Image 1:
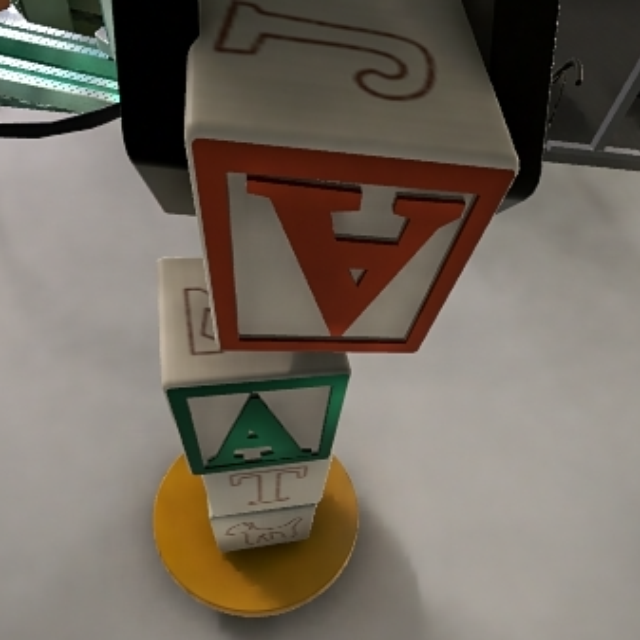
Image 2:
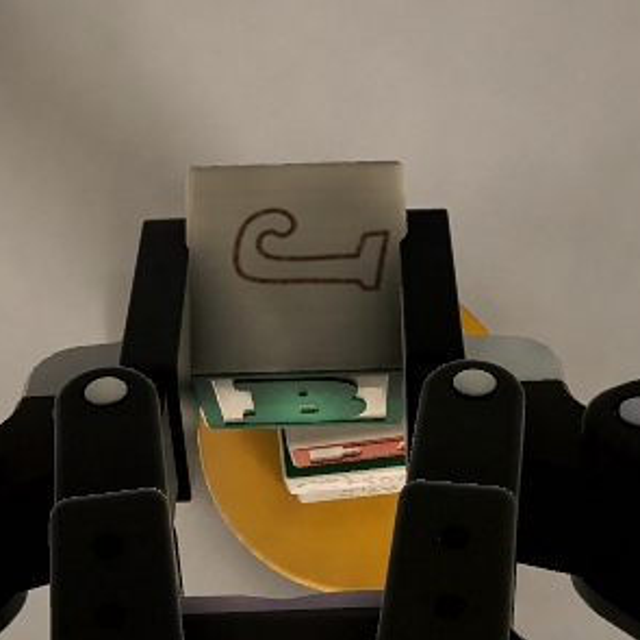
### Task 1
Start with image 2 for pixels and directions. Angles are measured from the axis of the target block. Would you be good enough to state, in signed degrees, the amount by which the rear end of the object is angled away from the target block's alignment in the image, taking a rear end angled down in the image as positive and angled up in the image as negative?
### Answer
-7.8°

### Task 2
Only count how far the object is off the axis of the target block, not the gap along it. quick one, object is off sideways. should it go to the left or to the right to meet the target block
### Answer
to the right

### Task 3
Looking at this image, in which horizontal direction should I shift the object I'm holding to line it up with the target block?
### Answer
To the right.

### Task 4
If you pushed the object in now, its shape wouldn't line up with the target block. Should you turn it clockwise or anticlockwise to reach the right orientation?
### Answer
Turn it anticlockwise.

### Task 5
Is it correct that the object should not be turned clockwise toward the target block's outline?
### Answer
Yes
